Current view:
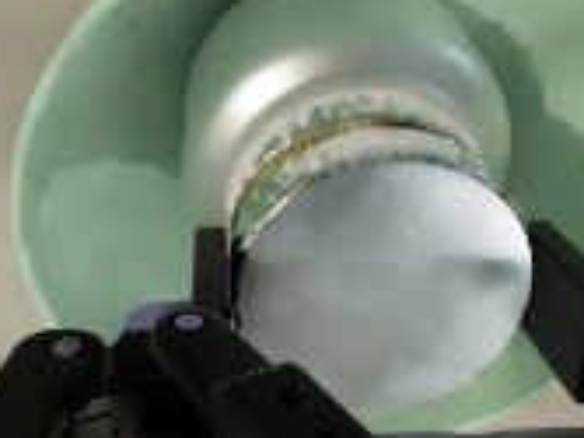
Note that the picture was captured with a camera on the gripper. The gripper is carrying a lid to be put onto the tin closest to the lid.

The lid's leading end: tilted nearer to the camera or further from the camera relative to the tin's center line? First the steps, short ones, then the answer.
Leading end at [373, 262]
10 mm back along its center line: [382, 287]
If it were straight, that would be at [381, 292]
The difference has a component of 5.1 px nearer to the camera
At about 3.51 px/mm, that's 5.1 / 3.51 = 1.5 mm
Its back end leans asin(1.5 / 10) = 9° that way, so its leading end points further from the camera
Answer: Further

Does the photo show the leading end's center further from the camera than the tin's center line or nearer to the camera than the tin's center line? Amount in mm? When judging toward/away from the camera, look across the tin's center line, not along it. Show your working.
Leading end at [373, 262], tin at [363, 230]
Gap along the axis ≈ 5.5 mm
Pushed straight on, it lands at [368, 246]
Its miss has a component of 16.9 px further from the camera
Scale that way ≈ 3.45 px/mm
Offset = 16.9 / 3.45 = 4.9 mm
Answer: Further, 4.9 mm

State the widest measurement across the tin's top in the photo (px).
266 px

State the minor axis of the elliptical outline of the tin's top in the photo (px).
206 px

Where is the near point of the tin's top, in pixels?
[332, 119]

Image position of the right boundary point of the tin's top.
[495, 193]

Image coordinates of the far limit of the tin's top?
[389, 320]

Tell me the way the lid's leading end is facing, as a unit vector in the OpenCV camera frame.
[-0.05, -0.45, 0.89]
